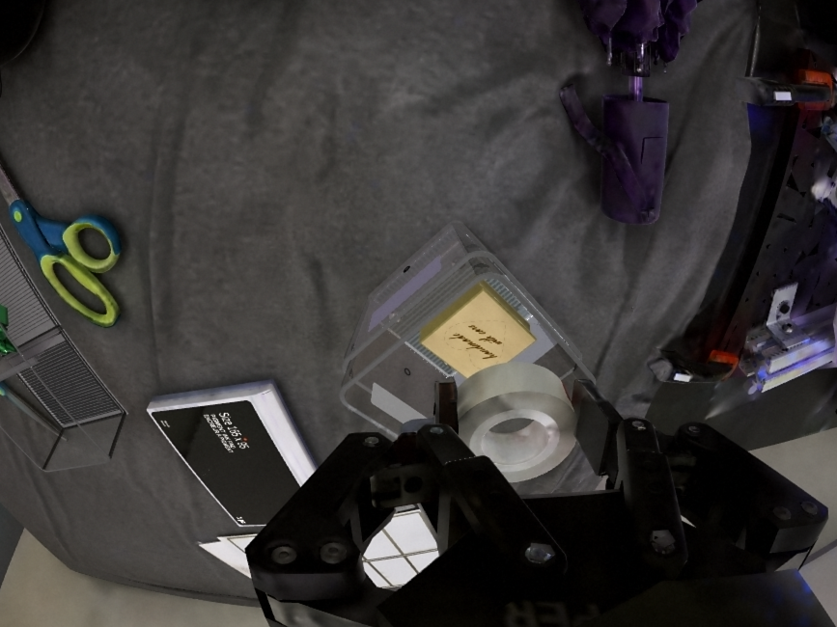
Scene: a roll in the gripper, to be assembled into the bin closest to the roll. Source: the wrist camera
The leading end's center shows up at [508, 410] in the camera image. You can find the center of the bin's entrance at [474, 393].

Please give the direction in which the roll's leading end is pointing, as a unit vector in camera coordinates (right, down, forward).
[0.02, -0.53, 0.85]
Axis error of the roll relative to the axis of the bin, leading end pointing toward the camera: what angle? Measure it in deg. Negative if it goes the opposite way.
-5
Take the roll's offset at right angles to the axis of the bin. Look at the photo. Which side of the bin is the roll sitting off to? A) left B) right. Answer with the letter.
B
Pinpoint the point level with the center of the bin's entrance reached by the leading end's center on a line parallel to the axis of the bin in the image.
[496, 372]
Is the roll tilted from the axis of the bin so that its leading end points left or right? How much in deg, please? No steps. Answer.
Right, 4°
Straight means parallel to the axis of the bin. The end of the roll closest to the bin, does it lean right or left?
It leans right.
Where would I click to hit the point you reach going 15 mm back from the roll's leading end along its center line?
[513, 435]
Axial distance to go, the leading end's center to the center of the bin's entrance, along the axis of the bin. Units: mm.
25.9 mm
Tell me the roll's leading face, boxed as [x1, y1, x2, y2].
[447, 361, 567, 452]
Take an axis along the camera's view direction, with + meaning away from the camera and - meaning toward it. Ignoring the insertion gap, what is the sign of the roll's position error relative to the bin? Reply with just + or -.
-
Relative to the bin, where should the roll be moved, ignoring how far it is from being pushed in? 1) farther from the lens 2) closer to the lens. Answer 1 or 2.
1
